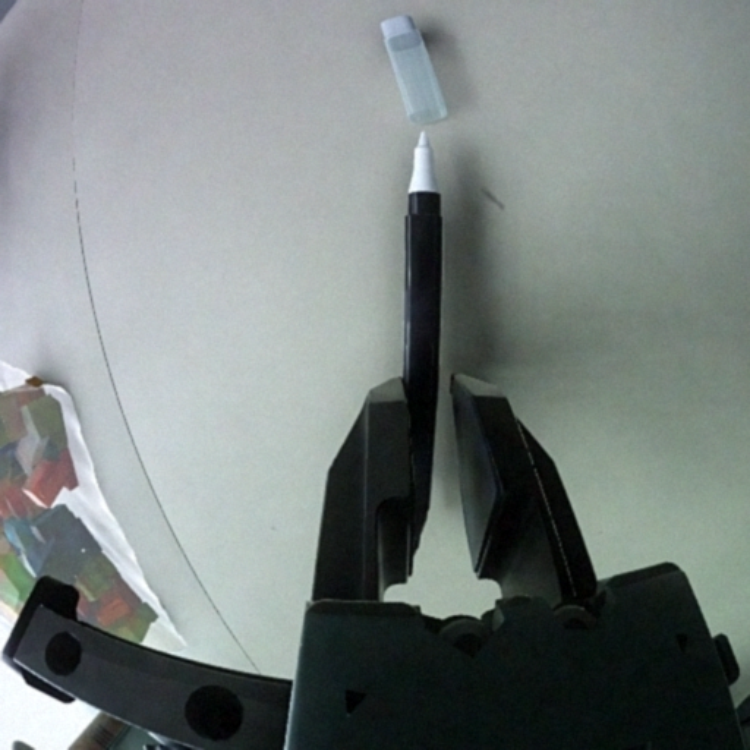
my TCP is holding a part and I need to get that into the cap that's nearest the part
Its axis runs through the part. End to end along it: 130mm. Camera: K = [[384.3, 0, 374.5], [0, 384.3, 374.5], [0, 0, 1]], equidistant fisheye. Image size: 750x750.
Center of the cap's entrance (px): (428, 115)
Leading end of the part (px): (423, 131)
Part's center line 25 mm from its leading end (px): (424, 223)
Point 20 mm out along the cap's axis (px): (447, 182)
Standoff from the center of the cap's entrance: 5.6 mm
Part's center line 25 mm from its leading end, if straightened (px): (447, 220)
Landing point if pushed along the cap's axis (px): (418, 112)

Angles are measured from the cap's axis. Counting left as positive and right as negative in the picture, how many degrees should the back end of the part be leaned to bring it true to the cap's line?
-13.6°

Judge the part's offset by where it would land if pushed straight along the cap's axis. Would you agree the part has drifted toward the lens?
Yes

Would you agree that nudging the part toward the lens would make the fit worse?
Yes

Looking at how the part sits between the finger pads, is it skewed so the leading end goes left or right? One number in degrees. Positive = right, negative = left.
1.0
